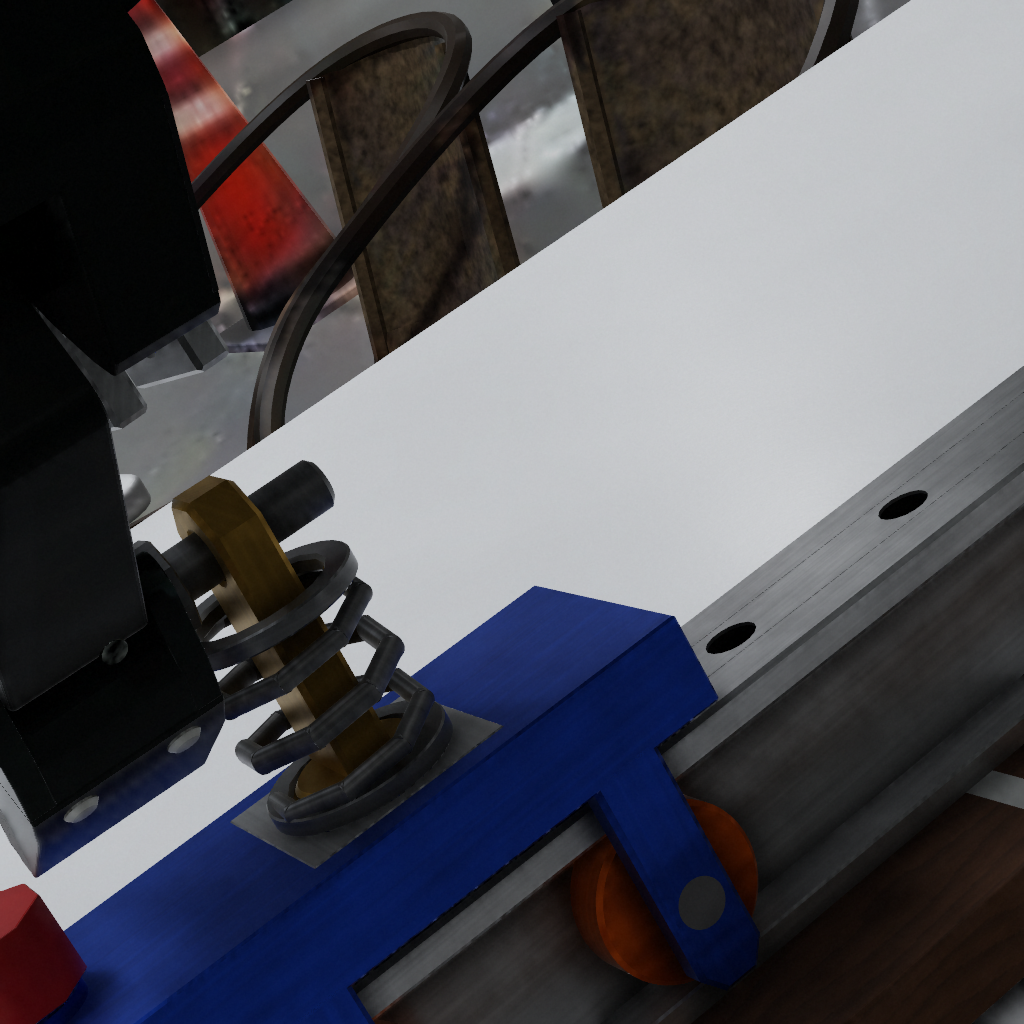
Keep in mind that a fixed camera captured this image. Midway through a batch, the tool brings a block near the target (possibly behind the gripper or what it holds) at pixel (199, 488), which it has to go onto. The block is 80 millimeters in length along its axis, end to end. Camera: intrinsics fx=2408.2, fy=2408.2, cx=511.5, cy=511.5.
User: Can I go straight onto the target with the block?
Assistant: Not yet. Swing the block's upper end 2° to the right and 5° toward the viewer, pivoting on its leading end. Then push it straight on.
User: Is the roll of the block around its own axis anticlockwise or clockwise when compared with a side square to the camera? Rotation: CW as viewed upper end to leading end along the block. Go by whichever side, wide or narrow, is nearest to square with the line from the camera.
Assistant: Anticlockwise
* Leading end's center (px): [144, 400]
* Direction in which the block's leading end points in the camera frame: [0.51, 0.83, 0.23]
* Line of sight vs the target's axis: 77°
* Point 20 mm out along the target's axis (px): [125, 366]
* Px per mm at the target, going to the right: 7.2
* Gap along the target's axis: 14.8 mm
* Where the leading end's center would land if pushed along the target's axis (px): [198, 490]
